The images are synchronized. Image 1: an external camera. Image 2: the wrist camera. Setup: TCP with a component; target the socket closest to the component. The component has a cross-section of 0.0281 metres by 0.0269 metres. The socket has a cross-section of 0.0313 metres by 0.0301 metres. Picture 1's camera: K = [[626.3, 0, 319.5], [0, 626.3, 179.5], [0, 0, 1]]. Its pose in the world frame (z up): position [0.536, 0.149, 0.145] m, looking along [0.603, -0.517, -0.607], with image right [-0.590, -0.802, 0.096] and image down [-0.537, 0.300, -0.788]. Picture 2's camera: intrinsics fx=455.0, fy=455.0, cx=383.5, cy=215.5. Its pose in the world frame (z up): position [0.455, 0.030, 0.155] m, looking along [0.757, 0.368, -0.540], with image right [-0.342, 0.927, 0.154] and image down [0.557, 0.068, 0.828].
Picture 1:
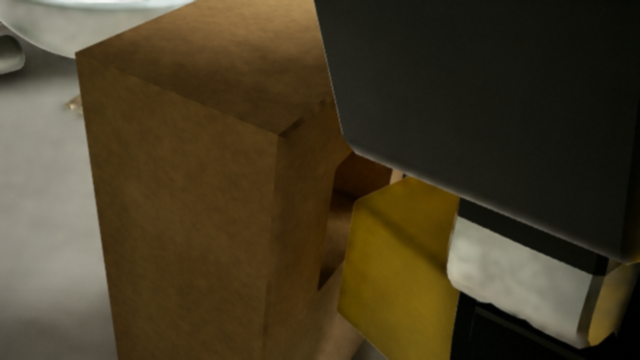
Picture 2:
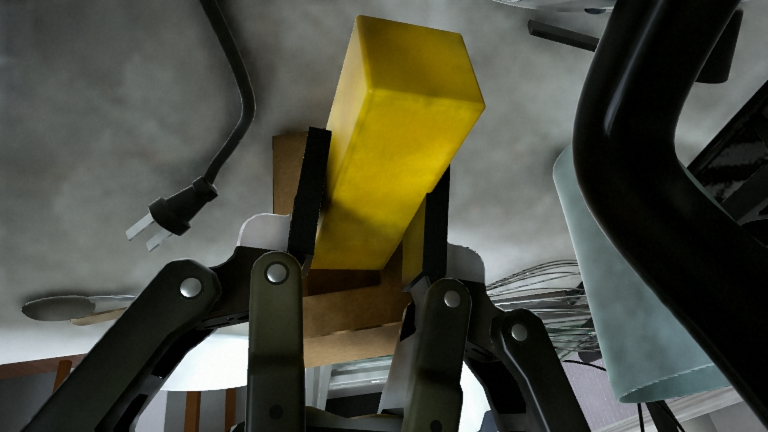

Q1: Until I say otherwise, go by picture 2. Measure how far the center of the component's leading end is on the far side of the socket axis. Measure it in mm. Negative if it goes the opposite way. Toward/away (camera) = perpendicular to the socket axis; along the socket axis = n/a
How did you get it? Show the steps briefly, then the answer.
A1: Picture 2: leading end at [343, 237], socket at [336, 255]
Picture 1: leading end at [396, 230], socket at [363, 192]
Let g be the gap along the axis, d the offset away from picture 2's camera, and s the offset to the right in picture 2
s ≈ 4.4 mm
In picture 2 it looks 5.5 mm out along the axis: 0.49 g + 0.87 d - 0.02 s = 5.5
In picture 1 it looks 8.5 mm out along the axis: 0.96 g + 0.2 d - 0.18 s = 8.5
Solving: g = 9.4 mm, d = 1.1 mm
So: 1.1

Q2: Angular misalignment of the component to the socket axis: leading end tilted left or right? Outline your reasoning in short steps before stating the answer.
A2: Leading end at [343, 237]
50 mm back along its center line: [380, 150]
If it were straight, that would be at [317, 149]
The difference has a component of 60.2 px right
At about 3.52 px/mm, that's 60.2 / 3.52 = 17.1 mm
Its rear end leans asin(17.1 / 50) = 20° that way, so its leading end points left
So: Left
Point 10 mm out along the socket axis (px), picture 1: [410, 212]
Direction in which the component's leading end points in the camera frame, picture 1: [-0.64, -0.50, 0.58]
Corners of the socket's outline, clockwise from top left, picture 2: [295, 229], [371, 217], [381, 284], [298, 298]
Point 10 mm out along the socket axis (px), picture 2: [332, 243]
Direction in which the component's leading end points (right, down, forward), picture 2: [-0.29, 0.54, 0.79]
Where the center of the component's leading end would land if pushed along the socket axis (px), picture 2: [346, 249]
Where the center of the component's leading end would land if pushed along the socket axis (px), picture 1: [352, 211]

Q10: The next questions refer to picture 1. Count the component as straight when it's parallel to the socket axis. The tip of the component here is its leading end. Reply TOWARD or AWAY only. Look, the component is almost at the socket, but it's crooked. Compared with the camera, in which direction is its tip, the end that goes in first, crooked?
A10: AWAY

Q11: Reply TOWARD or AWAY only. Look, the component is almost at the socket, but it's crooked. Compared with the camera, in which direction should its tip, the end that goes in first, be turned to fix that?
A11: TOWARD

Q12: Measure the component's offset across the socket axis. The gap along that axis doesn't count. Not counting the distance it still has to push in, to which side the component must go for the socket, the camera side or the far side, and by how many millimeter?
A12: To the far side, 1.9 mm.

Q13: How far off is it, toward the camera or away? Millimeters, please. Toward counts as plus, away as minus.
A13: +1.9 mm
